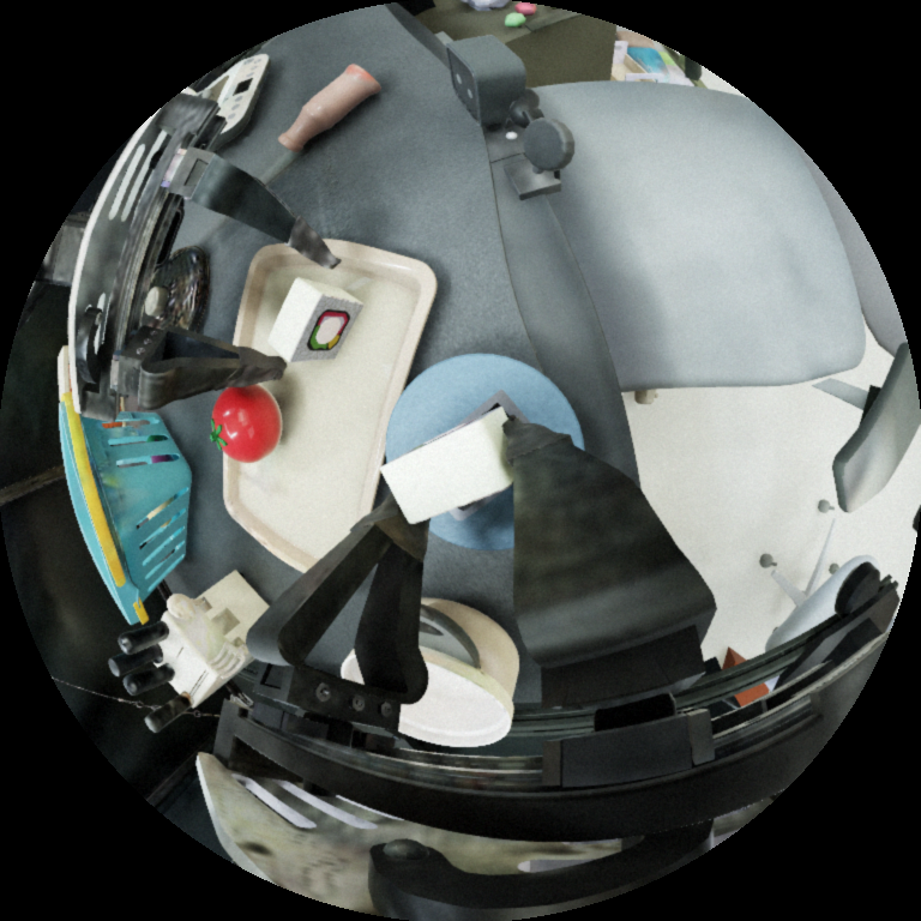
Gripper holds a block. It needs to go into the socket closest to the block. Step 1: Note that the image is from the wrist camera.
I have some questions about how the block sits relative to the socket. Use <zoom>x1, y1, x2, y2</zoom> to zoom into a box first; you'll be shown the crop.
<zoom>420, 310, 660, 550</zoom>
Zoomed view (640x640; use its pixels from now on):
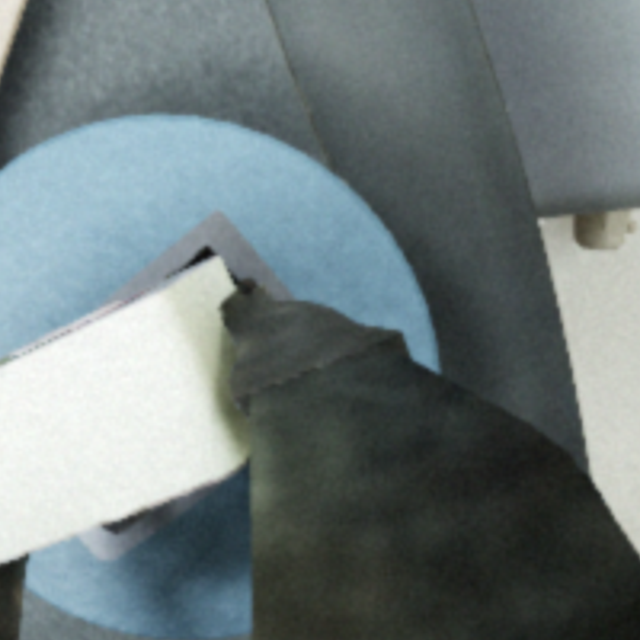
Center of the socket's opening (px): (157, 399)
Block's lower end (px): (139, 371)
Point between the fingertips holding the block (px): (121, 396)
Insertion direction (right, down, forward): [0.26, -0.27, 0.93]
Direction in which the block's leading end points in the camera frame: [0.30, -0.27, 0.91]
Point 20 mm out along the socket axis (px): (125, 439)
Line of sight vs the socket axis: 20°
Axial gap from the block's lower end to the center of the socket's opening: 6.4 mm
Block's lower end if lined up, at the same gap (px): (148, 411)
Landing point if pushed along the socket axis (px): (149, 361)
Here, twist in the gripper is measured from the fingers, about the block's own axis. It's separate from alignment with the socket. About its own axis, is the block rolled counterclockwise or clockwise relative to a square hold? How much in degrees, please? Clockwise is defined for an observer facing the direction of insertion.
Clockwise, 1°
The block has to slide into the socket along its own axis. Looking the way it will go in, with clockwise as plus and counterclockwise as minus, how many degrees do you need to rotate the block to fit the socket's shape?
-15°
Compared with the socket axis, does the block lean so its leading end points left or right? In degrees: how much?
Right, 3°
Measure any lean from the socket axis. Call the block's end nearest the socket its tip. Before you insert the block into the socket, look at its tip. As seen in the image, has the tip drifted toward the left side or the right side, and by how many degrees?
The right side, 3 degrees
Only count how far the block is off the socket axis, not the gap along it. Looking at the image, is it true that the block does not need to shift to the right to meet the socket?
No
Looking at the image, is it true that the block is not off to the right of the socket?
Yes
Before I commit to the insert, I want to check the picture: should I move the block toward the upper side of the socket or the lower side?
Move it toward the lower side in the picture.
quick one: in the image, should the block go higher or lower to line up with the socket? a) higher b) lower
b
